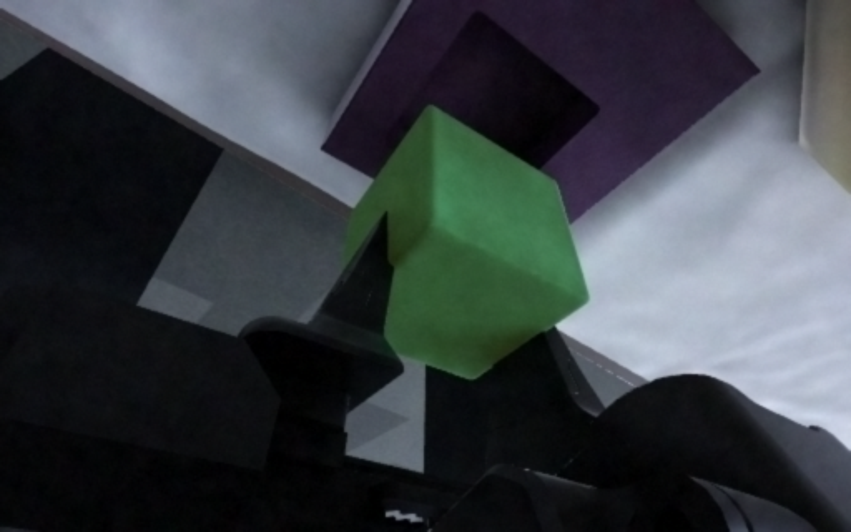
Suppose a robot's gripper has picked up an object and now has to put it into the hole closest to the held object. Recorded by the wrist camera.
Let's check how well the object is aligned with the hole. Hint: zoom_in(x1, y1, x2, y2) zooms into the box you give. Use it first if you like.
zoom_in(270, 0, 800, 530)
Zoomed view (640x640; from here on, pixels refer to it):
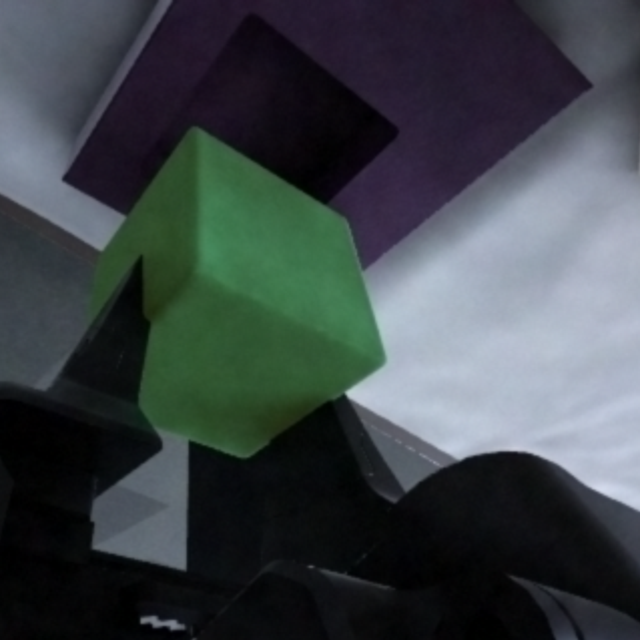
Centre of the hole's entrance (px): [263, 152]
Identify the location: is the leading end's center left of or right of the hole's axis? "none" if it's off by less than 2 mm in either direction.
Left
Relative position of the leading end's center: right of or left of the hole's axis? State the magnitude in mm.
Left, 17 mm
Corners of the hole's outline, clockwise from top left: [250, 9], [402, 131], [273, 254], [133, 172]
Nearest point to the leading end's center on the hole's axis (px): [268, 180]
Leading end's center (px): [218, 237]
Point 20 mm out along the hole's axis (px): [268, 187]
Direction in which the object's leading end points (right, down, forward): [0.01, -0.74, 0.67]
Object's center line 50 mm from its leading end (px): [223, 355]
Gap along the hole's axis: 16 mm
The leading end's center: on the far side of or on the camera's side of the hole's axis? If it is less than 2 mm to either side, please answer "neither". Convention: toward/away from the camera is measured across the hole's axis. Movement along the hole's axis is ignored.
Far side
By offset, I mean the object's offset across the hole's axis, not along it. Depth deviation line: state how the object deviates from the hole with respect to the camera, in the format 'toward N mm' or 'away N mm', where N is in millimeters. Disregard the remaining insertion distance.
away 20 mm
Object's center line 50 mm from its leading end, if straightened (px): [222, 352]
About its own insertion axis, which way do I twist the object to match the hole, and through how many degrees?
Clockwise, through 2 degrees.
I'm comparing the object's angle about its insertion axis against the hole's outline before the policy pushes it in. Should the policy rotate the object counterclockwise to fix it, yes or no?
No.
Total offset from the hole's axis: 26 mm
